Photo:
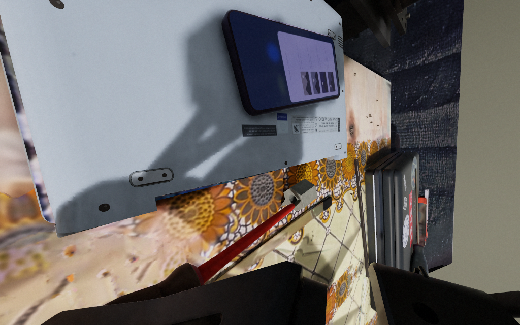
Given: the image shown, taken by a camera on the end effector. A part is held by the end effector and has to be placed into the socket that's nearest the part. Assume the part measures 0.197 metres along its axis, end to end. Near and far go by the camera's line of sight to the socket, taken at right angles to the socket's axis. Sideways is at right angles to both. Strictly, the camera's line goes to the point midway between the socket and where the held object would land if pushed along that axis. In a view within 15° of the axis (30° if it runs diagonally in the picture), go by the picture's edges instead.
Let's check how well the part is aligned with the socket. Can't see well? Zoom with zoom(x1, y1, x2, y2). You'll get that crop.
zoom(240, 180, 340, 280)
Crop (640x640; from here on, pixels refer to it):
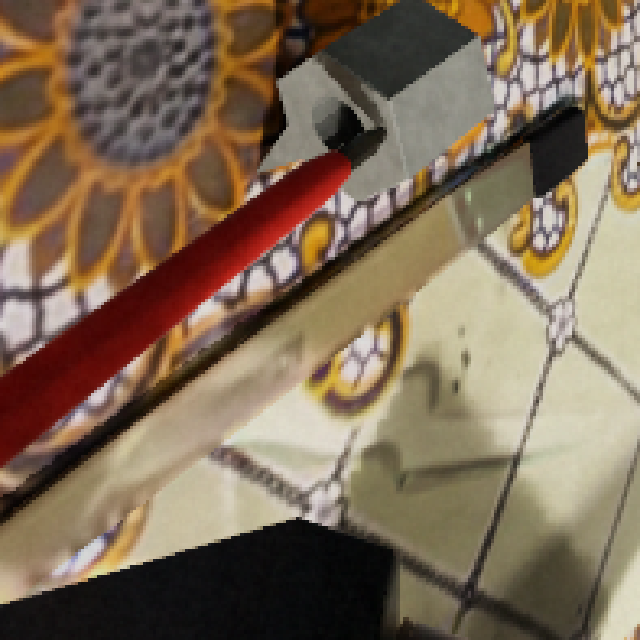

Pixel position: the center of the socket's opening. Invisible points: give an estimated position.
x=338, y=128

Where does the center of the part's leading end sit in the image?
x=385, y=129

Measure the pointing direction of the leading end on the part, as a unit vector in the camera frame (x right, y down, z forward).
[0.69, -0.19, 0.69]

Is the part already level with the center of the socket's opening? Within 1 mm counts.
Yes

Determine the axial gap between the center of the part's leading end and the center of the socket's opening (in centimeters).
0.03

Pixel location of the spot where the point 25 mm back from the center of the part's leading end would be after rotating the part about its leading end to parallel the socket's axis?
x=281, y=206

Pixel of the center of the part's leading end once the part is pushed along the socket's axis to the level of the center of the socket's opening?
x=386, y=128

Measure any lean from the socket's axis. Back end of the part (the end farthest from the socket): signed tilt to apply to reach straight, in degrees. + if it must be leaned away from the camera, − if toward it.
10°

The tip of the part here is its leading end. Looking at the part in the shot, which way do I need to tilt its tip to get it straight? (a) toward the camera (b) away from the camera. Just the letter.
a

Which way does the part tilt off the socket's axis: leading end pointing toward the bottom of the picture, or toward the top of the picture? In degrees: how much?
1 degree down

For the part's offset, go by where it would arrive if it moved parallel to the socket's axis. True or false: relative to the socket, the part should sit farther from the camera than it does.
True

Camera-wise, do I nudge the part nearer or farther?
farther
